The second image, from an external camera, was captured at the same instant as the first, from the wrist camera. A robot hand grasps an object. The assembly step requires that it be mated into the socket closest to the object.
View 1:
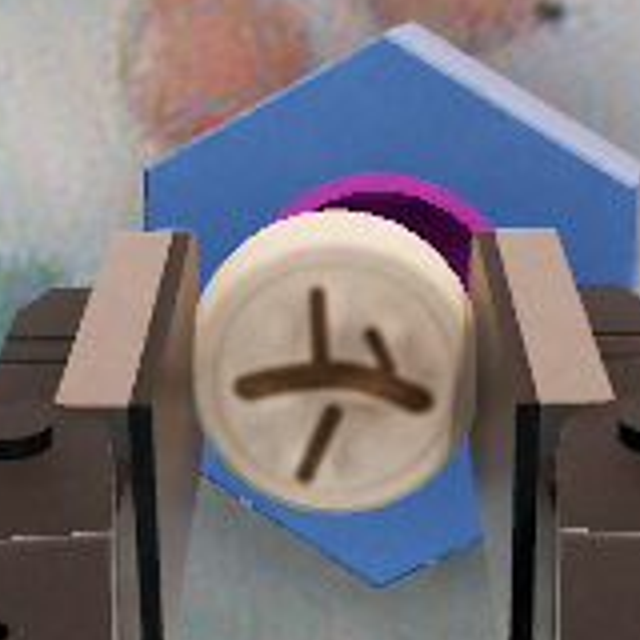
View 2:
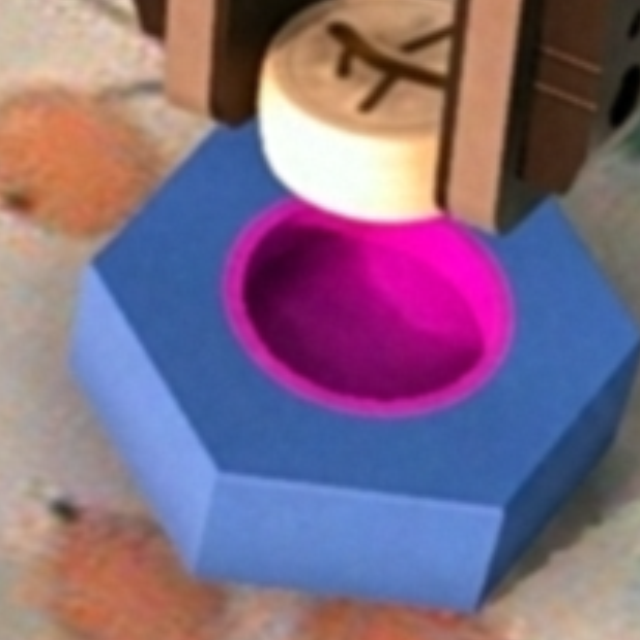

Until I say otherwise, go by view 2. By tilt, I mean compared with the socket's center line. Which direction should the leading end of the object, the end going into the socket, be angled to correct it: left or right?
left
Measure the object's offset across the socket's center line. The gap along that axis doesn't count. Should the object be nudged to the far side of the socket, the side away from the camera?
Yes
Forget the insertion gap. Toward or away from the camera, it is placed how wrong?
Too much toward the camera
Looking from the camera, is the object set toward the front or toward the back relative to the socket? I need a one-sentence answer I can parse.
It is set toward the front.
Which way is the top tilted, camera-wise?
Away from the camera.
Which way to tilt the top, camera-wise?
Toward the camera.
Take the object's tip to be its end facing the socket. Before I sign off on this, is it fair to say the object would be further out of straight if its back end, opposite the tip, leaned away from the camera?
Yes
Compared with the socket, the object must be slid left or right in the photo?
Right
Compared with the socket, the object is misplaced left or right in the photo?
Left
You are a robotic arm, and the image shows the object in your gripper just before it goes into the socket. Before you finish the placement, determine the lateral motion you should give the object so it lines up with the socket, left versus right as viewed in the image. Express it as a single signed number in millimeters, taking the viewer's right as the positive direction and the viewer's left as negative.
+1.9 mm
